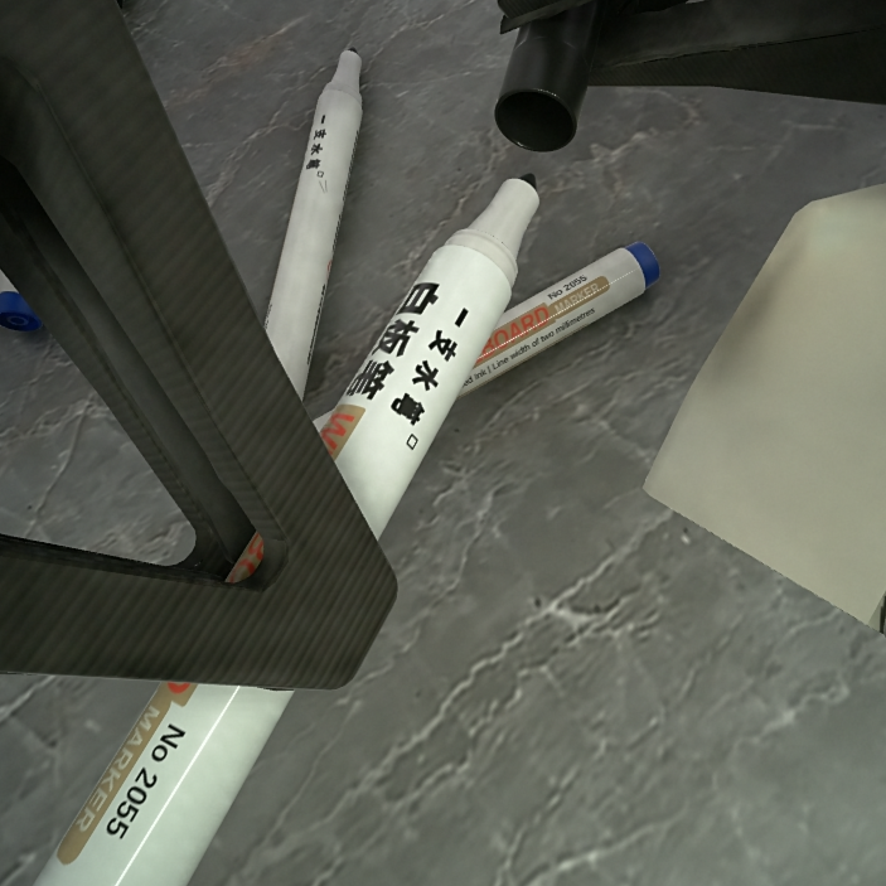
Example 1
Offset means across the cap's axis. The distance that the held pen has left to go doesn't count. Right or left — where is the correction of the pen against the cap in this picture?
Left

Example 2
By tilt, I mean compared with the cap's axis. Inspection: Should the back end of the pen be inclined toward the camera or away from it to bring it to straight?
The back end should be inclined 7° away from the camera.

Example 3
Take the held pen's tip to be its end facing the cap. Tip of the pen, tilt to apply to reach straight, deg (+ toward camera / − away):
7°

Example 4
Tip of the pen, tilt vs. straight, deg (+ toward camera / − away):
-7°

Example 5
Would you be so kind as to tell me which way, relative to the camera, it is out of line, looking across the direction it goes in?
Away from the camera

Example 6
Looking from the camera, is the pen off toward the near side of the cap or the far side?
Far side

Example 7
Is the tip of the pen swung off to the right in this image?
Yes.

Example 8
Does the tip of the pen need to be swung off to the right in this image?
No.
